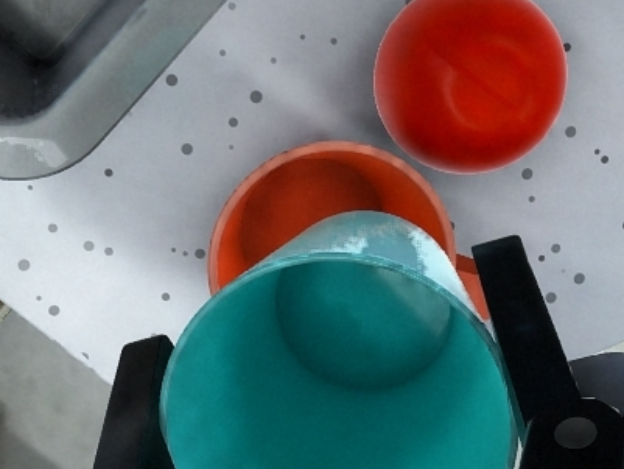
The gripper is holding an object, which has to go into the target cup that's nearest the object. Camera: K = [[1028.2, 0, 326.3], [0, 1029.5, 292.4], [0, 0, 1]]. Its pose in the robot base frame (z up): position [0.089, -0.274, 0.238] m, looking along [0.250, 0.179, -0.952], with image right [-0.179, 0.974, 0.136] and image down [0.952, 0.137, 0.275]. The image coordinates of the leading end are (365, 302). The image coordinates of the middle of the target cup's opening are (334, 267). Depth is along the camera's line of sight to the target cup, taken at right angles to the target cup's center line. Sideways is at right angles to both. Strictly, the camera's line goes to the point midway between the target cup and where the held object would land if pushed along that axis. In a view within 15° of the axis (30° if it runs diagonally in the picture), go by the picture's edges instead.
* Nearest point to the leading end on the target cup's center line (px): (361, 315)
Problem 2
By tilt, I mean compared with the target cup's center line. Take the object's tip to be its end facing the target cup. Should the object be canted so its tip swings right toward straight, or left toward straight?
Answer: Left
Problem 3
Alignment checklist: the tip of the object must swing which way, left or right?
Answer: left
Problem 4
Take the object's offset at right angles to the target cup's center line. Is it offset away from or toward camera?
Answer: Toward
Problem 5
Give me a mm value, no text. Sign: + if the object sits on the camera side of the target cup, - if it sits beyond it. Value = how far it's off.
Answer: 2.0
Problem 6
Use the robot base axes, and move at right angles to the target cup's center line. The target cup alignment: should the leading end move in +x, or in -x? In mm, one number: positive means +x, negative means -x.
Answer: 2.7
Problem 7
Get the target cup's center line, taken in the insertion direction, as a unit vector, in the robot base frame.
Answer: [0.00, 0.00, -1.00]
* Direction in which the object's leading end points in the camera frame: [0.09, -0.25, 0.96]
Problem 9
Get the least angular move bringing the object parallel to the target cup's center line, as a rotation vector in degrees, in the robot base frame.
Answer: [-13, -1, 0]
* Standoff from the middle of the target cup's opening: 37.5 mm
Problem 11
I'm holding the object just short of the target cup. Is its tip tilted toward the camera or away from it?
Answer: Away from the camera.
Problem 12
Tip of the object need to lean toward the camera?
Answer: Yes
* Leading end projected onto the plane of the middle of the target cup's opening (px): (337, 256)
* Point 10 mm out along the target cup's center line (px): (340, 279)
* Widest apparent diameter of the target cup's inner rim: 234 px
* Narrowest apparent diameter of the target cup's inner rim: 222 px
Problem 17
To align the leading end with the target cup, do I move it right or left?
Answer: Left
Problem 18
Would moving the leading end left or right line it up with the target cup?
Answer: Left
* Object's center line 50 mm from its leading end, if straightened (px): (422, 397)
